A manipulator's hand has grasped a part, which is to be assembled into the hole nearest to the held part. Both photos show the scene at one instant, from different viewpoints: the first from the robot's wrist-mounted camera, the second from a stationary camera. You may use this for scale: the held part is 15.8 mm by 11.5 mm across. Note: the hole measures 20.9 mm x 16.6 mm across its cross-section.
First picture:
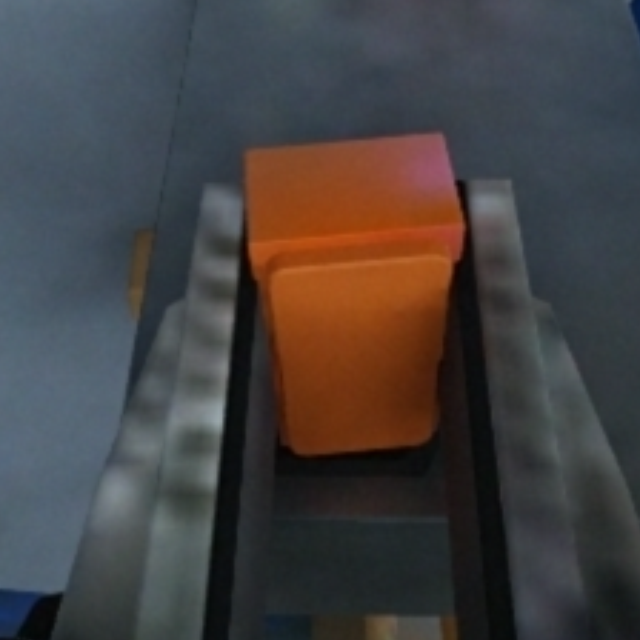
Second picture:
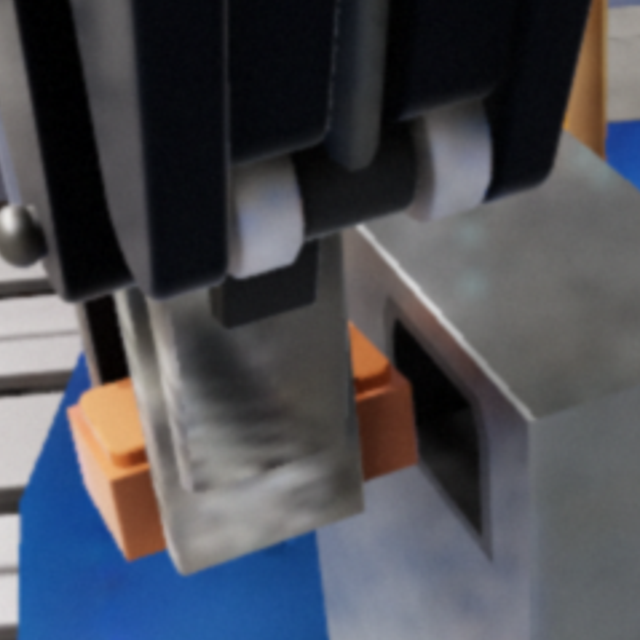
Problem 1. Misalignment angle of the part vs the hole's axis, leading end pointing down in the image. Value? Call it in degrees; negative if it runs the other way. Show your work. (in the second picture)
Leading end at [383, 382]
30 mm back along its center line: [111, 470]
If it were straight, that would be at [110, 469]
The difference has a component of 0.6 px down in the image
At about 10.03 px/mm, that's 0.6 / 10.03 = 0.1 mm
Its back end leans asin(0.1 / 30) = 0° that way
Answer: 0
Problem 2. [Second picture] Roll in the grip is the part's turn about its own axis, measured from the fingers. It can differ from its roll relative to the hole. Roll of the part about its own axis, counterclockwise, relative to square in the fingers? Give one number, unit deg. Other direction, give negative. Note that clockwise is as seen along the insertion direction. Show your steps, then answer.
Across its leading end, its midline runs from [378, 335] to [388, 428]
Square in the fingers, that would run from [380, 337] to [386, 426]
So it's rolled about 6° counterclockwise
Answer: 6
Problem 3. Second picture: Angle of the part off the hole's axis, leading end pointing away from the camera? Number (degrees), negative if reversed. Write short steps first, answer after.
If it were straight, the part would be seen about 73° from end-on
It's seen about 72° from end-on
Its back end leans 73 - 72 = 1° closer to the camera, so its leading end points farther from the camera
Answer: 1
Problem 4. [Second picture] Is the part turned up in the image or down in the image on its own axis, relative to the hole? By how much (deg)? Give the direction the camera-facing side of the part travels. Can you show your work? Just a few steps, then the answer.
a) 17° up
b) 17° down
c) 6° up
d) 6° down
Across its leading end, its midline runs from [378, 335] to [388, 428]
Matched to the hole, that would run from [380, 337] to [386, 426]
So it's rolled about 6° up in the image
Answer: c
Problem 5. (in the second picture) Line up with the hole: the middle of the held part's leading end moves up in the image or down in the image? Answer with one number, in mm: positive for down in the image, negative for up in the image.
5.7
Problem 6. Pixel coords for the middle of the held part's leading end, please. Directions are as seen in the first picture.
[355, 404]
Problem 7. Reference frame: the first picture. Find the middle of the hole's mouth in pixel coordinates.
[319, 389]
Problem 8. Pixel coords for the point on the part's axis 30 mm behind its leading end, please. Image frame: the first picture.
[351, 210]
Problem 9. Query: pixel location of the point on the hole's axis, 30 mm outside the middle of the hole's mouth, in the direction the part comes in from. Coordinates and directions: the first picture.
[311, 202]
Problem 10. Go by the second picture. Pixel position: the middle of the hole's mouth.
[435, 422]
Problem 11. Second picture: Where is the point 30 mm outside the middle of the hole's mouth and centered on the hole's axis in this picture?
[166, 510]
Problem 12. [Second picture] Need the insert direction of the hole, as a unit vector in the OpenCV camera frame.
[0.91, -0.31, 0.27]
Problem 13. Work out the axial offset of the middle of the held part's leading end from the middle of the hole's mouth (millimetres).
4.1 mm
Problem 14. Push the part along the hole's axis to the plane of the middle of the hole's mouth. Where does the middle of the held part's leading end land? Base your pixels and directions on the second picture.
[418, 371]
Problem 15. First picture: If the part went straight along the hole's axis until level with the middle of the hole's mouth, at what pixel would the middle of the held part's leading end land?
[354, 424]
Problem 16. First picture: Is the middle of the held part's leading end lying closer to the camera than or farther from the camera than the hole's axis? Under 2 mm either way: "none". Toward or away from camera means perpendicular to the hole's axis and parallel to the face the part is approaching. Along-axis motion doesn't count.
closer
